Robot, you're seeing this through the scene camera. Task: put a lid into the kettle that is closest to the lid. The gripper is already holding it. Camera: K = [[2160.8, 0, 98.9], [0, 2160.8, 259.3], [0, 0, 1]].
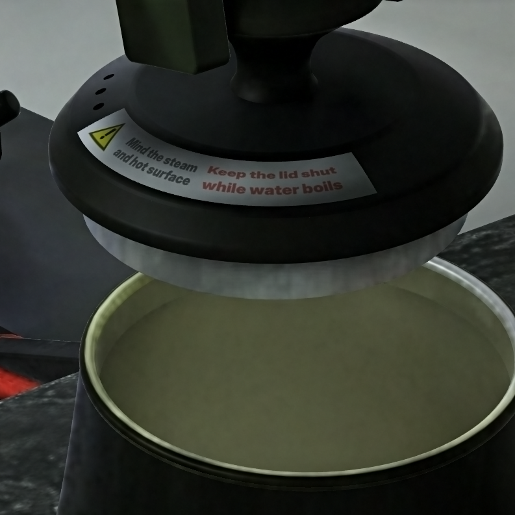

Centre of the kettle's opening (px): (303,343)
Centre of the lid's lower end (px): (274,198)
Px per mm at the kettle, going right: 5.6
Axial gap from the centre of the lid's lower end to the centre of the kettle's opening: 24 mm
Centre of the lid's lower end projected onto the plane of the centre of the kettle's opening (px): (274,312)

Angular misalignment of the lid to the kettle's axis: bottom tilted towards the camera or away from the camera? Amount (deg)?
0°

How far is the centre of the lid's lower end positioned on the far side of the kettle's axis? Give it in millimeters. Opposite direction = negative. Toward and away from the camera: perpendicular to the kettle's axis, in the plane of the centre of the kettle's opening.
10

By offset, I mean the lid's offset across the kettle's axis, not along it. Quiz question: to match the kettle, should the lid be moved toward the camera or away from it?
Toward it
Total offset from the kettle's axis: 12 mm
